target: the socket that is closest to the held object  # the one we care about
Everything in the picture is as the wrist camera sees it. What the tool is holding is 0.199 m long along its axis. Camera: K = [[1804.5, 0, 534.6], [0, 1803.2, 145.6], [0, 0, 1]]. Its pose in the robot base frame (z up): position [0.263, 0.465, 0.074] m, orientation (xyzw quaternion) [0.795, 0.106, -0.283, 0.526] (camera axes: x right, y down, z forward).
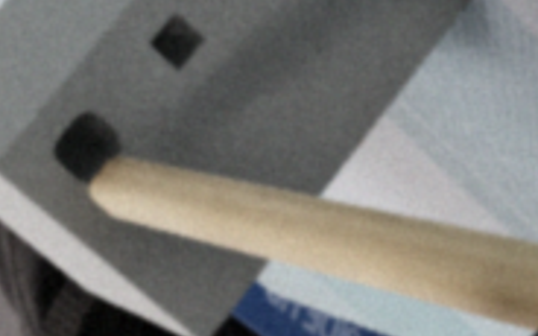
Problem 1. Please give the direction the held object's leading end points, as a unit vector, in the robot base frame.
[-0.76, -0.64, 0.02]

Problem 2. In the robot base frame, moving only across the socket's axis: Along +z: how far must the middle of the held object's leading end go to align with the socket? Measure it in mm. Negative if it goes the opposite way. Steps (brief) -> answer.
Move down in the image ≈ -3.0 mm, along [0.22, -0.29, 0.93]
Move farther from the camera ≈ -3.5 mm, along [0.57, -0.74, -0.36]
z: -3.0 × 0.93 + -3.5 × -0.36 = -1.5 mm
Answer: -1.5

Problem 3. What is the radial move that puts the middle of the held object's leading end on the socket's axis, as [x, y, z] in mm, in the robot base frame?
[-2.6, 3.4, -1.5]

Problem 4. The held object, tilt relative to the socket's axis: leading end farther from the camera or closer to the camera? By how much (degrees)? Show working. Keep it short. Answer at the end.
If it were straight, the held object would be seen about 23° from end-on
It's seen about 21° from end-on
Its back end leans 23 - 21 = 2° closer to the camera, so its leading end points farther from the camera
Answer: Farther, 2°

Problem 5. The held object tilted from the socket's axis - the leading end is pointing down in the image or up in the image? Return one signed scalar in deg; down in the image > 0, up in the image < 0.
2

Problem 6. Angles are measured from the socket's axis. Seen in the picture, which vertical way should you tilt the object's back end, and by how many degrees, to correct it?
Down, 2°

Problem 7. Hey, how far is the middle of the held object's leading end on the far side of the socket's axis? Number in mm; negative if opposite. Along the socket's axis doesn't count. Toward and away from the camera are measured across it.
3.5

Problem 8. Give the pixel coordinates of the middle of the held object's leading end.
x=117, y=186

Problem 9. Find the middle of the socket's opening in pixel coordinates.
x=89, y=147

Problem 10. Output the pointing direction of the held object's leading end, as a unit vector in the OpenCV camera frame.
[-0.55, -0.07, 0.83]

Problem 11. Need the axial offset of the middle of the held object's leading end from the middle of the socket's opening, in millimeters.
2.4 mm

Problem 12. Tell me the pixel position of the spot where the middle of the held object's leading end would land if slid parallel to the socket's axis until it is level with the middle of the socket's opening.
x=109, y=183

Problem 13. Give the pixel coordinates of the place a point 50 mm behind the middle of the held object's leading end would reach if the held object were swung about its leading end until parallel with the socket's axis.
x=344, y=263
